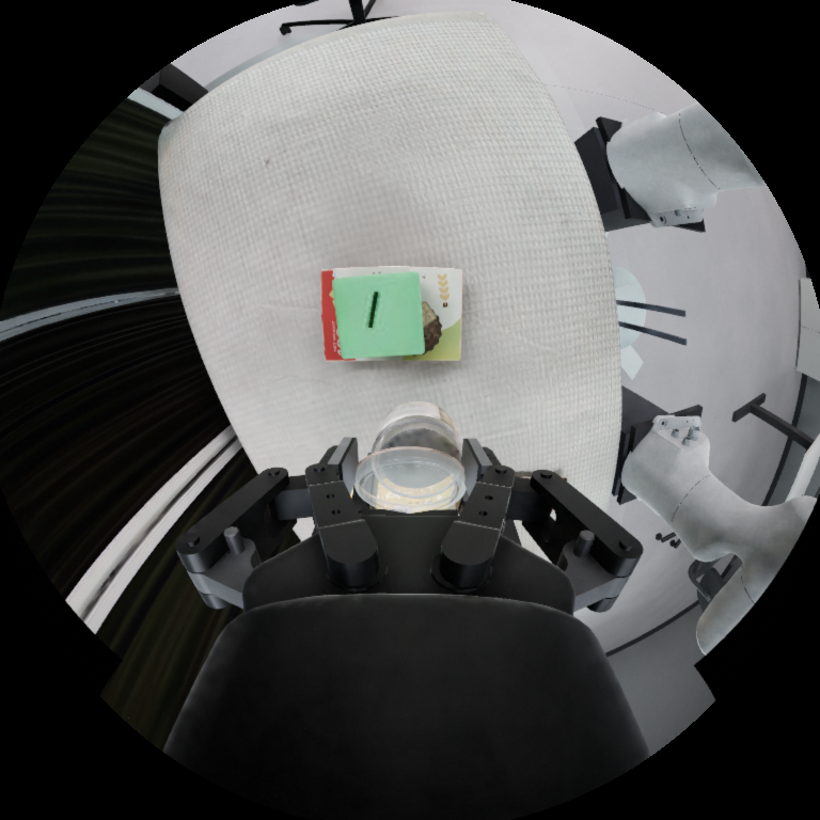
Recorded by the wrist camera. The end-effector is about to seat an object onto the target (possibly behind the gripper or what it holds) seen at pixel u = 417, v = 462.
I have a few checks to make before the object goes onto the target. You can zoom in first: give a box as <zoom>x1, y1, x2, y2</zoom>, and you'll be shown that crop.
<zoom>340, 410, 520, 590</zoom>
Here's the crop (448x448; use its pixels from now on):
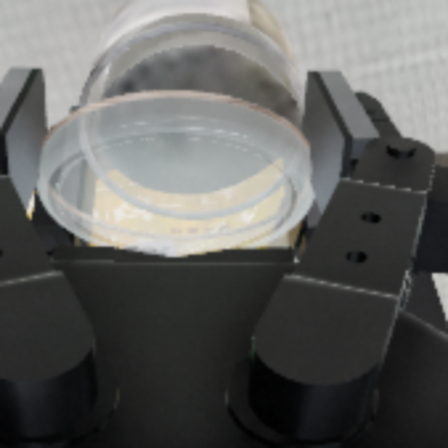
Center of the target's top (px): [194, 131]
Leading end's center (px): [176, 174]
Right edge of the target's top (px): [313, 130]
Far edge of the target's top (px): [194, 222]
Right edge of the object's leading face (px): [314, 174]
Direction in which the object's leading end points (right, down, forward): [0.02, -0.70, 0.71]
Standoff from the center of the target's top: 18.3 mm
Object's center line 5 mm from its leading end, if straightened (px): [176, 187]
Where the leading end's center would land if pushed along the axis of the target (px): [177, 131]

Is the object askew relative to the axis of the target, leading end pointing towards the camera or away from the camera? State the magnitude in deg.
Towards, 22 degrees

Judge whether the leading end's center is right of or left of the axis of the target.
Left

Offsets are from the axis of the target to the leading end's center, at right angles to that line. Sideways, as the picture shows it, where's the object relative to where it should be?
Too far left
